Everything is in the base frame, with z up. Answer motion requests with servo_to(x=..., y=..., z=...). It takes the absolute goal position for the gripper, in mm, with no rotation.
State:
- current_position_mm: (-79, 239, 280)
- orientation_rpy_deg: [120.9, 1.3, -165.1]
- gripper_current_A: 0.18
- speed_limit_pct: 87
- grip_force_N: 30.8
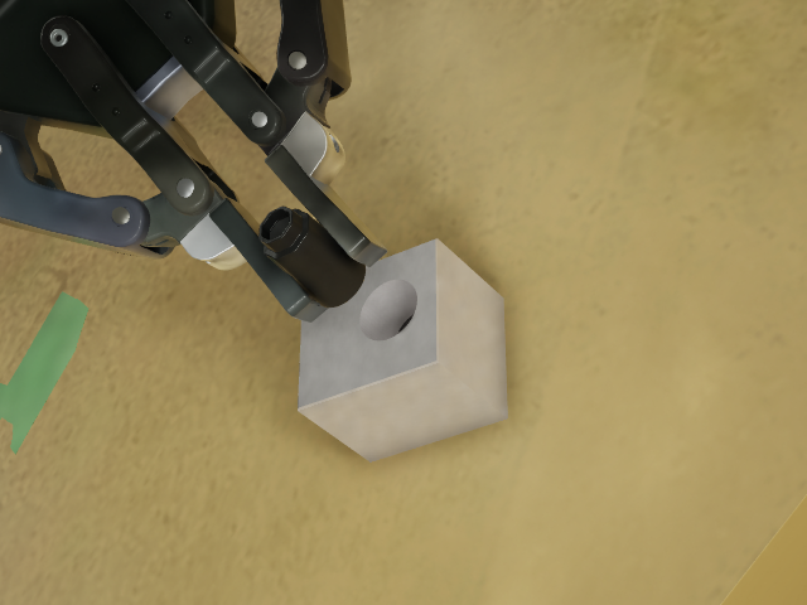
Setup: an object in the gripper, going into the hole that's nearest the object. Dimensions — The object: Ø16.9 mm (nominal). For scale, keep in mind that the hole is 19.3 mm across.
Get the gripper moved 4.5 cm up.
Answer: servo_to(x=-79, y=239, z=325)
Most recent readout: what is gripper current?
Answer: 0.18 A
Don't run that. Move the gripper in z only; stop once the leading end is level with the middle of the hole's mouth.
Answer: servo_to(x=-79, y=239, z=260)
